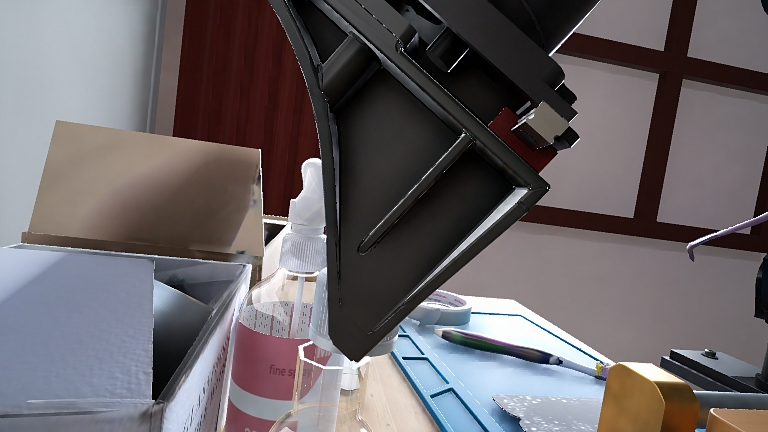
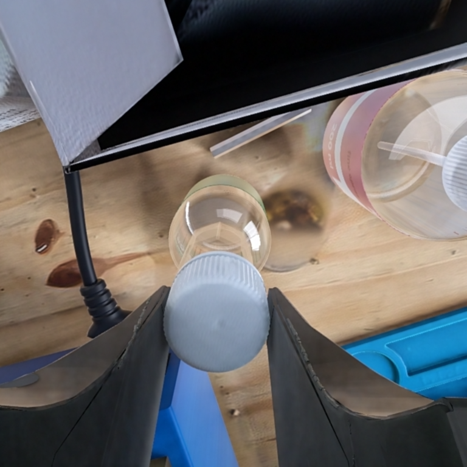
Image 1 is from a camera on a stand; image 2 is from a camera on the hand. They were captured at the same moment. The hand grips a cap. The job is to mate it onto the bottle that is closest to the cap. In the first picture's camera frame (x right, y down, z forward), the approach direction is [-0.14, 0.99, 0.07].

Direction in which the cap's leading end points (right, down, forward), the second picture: [0.00, -0.26, 0.96]
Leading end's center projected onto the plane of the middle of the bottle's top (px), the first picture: (350, 354)
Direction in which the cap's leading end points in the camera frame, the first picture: [-0.14, 0.99, 0.07]
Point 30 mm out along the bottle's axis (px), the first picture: (344, 271)
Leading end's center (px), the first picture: (353, 338)
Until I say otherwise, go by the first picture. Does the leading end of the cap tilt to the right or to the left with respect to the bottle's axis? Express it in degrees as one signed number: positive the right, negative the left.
0
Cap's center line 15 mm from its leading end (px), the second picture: (217, 315)
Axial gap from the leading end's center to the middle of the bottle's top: 6.0 mm
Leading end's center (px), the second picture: (218, 295)
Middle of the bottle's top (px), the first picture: (333, 352)
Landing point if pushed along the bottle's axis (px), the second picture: (219, 288)
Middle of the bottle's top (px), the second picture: (215, 272)
